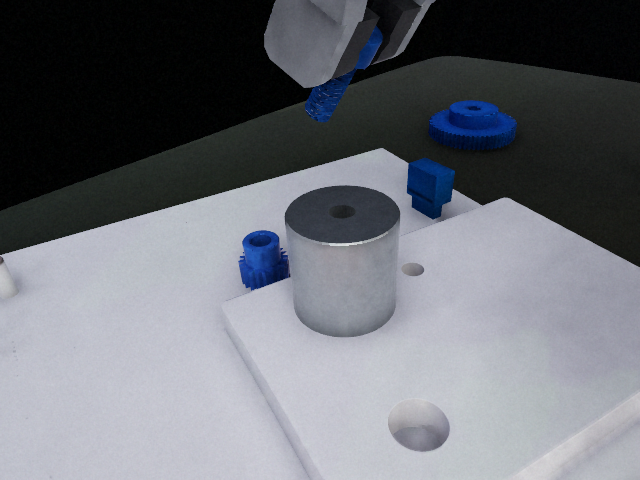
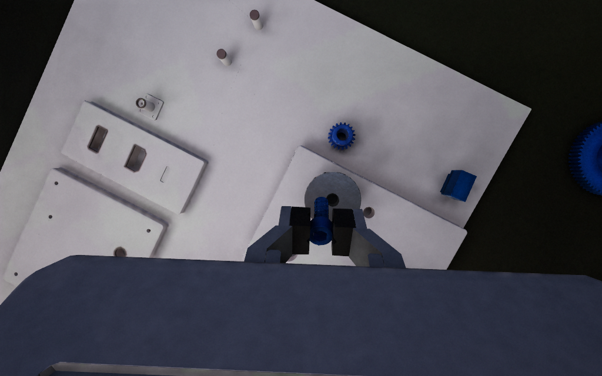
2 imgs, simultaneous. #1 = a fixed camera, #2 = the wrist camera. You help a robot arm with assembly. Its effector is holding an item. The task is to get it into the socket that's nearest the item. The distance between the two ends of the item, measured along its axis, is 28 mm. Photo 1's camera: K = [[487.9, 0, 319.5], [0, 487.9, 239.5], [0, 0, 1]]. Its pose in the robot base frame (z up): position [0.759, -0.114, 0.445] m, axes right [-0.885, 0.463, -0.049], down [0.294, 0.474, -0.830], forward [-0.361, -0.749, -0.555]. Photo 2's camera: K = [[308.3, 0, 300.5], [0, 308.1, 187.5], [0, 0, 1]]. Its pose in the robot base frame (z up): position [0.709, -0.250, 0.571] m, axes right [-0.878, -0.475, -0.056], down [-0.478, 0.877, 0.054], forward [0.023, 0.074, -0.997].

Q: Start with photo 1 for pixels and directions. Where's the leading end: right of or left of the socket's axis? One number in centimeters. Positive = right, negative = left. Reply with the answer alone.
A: -0.65
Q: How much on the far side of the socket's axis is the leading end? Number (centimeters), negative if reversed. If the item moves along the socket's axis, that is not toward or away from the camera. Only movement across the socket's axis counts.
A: -0.53
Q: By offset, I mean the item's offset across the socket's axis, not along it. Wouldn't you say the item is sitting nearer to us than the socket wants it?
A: Yes
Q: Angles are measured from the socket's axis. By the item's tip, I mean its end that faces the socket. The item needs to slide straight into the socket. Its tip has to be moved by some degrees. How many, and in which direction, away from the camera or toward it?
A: 19.9 degrees, toward the camera.
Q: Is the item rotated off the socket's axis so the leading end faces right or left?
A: left
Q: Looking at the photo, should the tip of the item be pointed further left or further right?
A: It should be pointed further right.
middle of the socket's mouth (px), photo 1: (342, 211)
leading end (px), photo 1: (316, 112)
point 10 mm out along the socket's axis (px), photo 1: (341, 184)
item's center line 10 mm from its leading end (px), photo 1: (330, 84)
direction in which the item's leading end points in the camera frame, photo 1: [-0.38, 0.55, 0.74]
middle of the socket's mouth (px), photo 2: (332, 200)
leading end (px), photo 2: (321, 201)
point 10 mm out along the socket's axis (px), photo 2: (333, 201)
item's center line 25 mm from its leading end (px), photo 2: (320, 232)
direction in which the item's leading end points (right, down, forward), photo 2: [0.07, -0.57, 0.82]
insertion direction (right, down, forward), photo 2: [0.06, -0.05, 1.00]
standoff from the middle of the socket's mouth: 3.61 cm
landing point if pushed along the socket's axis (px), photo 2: (320, 196)
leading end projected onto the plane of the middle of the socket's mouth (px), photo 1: (322, 220)
